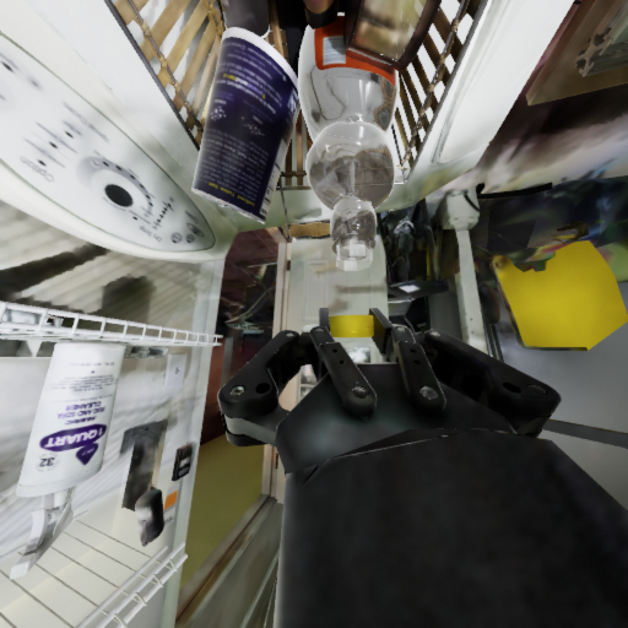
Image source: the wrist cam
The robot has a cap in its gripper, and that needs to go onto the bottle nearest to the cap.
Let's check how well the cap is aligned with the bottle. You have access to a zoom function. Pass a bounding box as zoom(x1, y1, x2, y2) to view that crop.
zoom(330, 230, 460, 360)
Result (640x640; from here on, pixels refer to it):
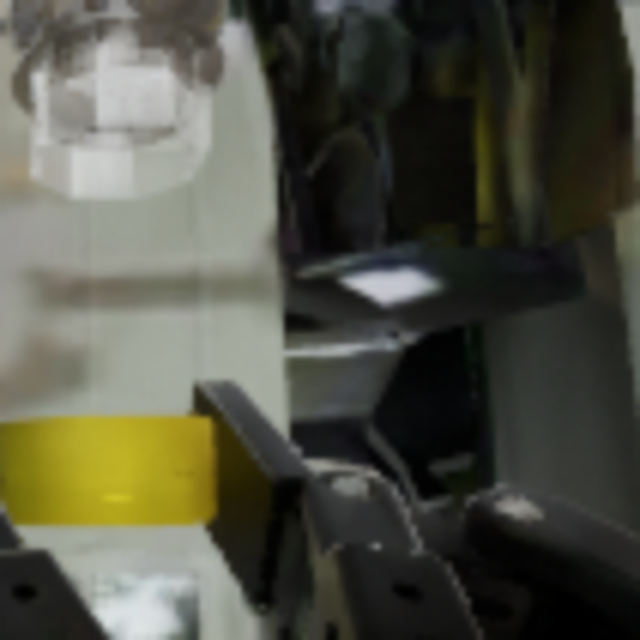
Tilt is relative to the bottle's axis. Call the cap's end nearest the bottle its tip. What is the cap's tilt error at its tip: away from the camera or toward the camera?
The tip is off by 9° toward the camera.
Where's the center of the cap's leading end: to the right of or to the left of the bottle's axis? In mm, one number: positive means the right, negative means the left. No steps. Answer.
-3.2
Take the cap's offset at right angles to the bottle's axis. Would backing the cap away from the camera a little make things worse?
Yes
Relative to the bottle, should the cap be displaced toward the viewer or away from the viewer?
Toward the viewer
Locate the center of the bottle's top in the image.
[118, 163]
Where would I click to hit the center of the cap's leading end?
[102, 421]
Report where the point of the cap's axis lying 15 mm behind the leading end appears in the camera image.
[104, 515]
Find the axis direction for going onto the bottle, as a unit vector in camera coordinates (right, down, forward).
[0.03, -0.97, 0.22]
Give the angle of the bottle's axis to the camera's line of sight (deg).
63 degrees
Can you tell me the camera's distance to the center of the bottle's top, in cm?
16.7 cm
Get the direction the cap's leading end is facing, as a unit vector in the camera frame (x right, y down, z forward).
[-0.02, -1.00, 0.07]
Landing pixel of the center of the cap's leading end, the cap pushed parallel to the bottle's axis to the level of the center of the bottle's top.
[98, 186]
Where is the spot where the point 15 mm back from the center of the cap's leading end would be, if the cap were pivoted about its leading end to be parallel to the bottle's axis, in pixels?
[103, 514]
